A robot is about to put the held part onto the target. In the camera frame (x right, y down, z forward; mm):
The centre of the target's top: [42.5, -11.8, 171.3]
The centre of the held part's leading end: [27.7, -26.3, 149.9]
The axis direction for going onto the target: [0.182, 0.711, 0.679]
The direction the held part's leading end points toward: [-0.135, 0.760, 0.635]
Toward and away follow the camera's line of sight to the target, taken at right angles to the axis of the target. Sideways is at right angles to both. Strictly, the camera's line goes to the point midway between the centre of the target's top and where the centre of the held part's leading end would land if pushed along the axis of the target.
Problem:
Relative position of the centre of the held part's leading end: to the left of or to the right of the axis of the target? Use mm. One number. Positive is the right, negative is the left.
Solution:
-9
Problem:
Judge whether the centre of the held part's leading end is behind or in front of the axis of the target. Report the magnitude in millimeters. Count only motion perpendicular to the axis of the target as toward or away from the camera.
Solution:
in front, 7 mm
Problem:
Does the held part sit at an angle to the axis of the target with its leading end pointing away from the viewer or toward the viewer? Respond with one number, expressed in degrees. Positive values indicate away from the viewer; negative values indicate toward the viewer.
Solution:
-6.4
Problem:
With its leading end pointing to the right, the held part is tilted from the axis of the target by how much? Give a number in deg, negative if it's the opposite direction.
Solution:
-17.5
